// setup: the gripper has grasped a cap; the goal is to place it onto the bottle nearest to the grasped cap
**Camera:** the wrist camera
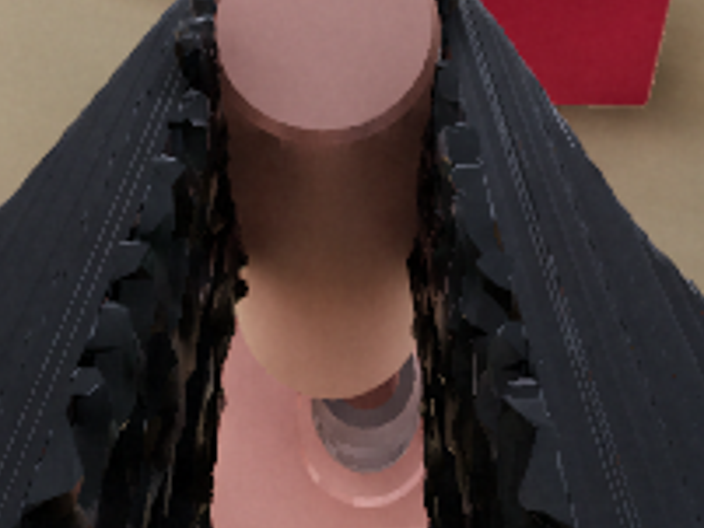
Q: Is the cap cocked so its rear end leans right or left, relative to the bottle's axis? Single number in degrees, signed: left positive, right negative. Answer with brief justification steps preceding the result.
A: Bottom at (332, 283)
30 mm back along its center line: (326, 123)
If it were straight, that would be at (325, 80)
The difference has a component of 1.4 px right
At about 13.52 px/mm, that's 1.4 / 13.52 = 0.1 mm
Its rear end leans asin(0.1 / 30) = 0° that way
Answer: 0

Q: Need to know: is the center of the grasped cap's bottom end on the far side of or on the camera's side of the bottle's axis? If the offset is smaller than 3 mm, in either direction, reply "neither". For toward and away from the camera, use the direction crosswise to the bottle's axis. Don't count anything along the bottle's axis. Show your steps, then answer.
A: Bottom at (332, 283), bottle at (365, 370)
Gap along the axis ≈ 20.5 mm
Pushed straight on, it lands at (335, 390)
Its miss has a component of 18.9 px towards the camera
Scale that way ≈ 11.48 px/mm
Offset = 18.9 / 11.48 = 1.6 mm
Answer: neither

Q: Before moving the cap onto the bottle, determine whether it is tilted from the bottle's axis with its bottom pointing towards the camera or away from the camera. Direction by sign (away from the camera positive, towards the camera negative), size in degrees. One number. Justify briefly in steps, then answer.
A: Bottom at (332, 283)
30 mm back along its center line: (326, 123)
If it were straight, that would be at (325, 80)
The difference has a component of 41.5 px towards the camera
At about 12.59 px/mm, that's 41.5 / 12.59 = 3.3 mm
Its rear end leans asin(3.3 / 30) = 6° that way, so its bottom points away from the camera
Answer: 6
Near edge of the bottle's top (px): (367, 431)
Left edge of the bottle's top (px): (313, 371)
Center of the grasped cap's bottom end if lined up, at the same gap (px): (365, 263)
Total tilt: 6°
